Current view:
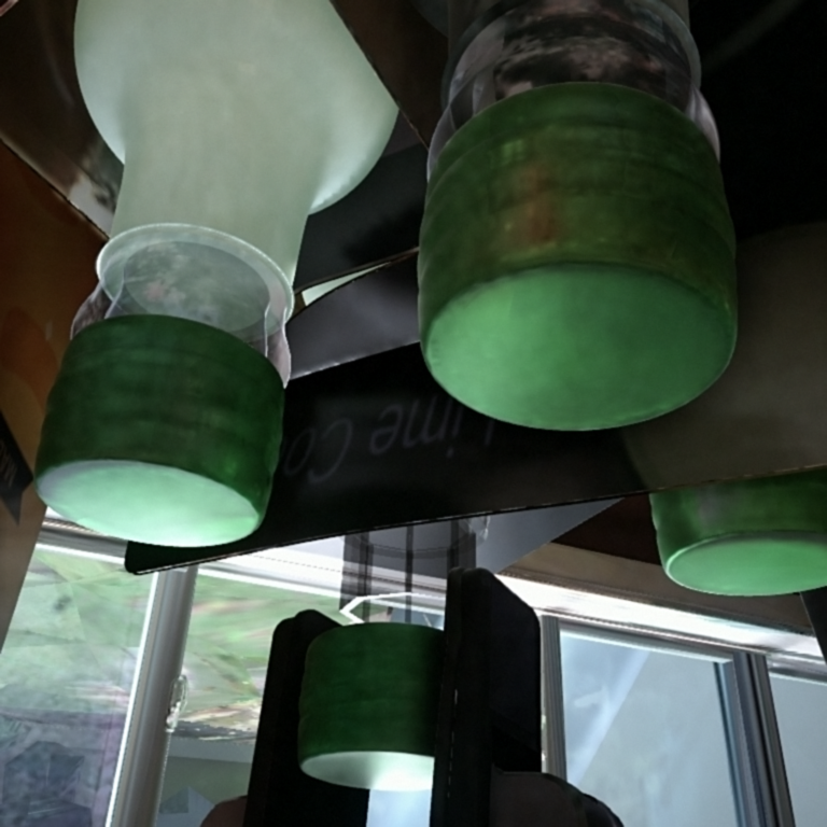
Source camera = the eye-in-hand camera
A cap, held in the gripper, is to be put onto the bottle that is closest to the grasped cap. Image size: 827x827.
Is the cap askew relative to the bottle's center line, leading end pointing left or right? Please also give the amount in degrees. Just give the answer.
0°
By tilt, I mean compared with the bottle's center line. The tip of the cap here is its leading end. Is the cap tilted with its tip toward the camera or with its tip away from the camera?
It's tilted 6° with its tip away from the camera.
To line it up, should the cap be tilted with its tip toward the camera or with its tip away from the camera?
Tilt it 6° with its tip toward the camera.
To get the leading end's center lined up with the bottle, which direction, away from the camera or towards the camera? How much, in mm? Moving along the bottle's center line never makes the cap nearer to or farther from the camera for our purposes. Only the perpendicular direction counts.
0 mm
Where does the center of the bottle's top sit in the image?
[407, 613]
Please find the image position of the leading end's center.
[392, 650]
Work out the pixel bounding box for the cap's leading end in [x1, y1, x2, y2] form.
[308, 618, 477, 678]
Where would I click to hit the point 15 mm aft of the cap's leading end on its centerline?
[387, 754]
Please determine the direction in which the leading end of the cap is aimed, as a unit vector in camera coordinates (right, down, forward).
[0.03, -0.81, 0.59]
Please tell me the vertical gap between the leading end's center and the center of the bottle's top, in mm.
6 mm
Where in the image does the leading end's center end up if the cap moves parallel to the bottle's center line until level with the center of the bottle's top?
[393, 614]
